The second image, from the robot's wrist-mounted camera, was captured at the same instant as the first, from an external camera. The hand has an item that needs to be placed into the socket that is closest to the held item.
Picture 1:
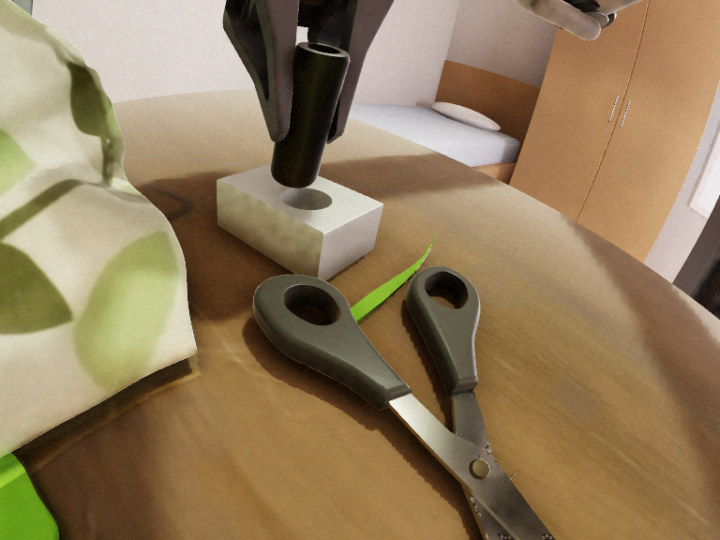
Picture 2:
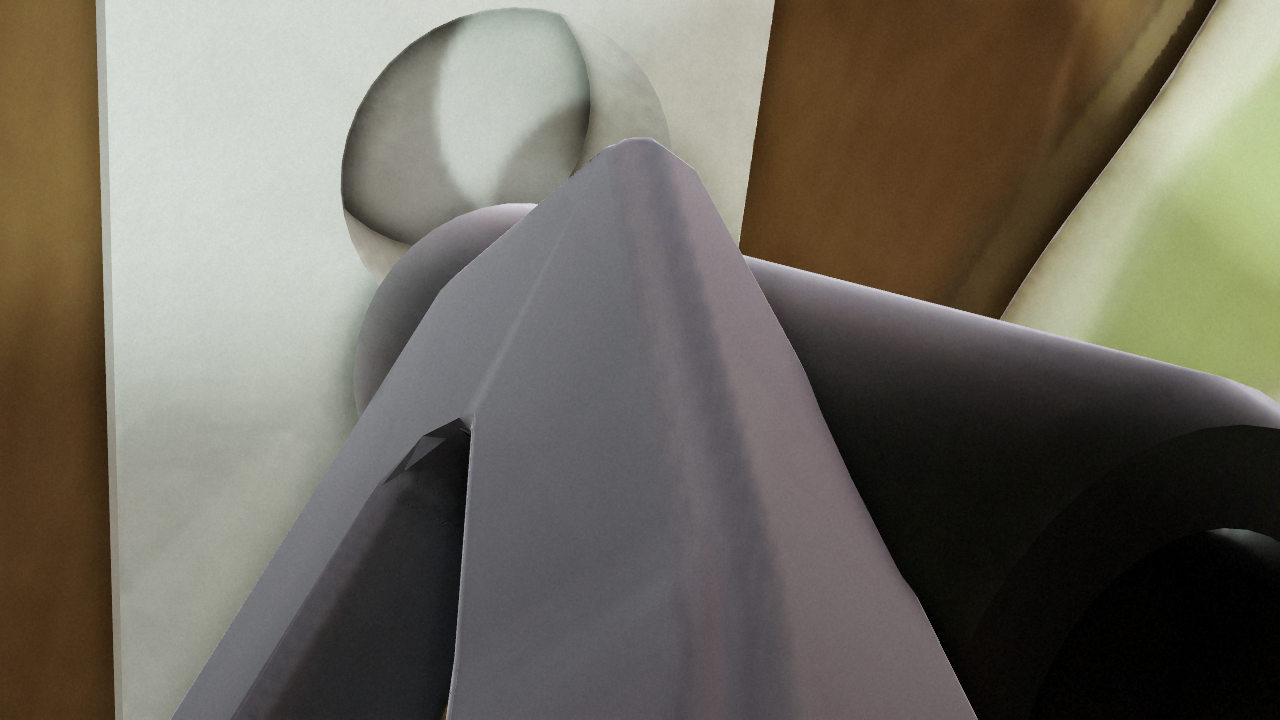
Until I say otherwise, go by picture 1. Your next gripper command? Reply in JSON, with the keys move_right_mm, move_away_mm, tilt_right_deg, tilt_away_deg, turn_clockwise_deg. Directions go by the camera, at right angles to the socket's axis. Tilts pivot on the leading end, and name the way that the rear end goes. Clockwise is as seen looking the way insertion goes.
{"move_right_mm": 6.3, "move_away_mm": -7.4, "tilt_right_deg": -5, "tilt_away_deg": 12, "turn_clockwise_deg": 0}
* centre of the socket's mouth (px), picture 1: (306, 198)
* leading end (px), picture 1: (293, 175)
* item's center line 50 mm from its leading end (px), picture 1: (320, 60)
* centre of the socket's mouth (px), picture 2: (512, 179)
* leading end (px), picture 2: (503, 361)
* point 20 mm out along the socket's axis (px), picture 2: (610, 290)
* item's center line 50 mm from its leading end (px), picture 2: (1078, 675)
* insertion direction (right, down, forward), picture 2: [-0.33, -0.39, 0.86]
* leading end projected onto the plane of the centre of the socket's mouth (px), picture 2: (478, 322)
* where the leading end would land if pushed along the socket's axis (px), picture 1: (291, 189)
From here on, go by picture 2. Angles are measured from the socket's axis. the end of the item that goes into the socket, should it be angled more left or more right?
right
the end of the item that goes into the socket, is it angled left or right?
left
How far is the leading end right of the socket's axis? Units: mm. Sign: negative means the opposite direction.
-2.6
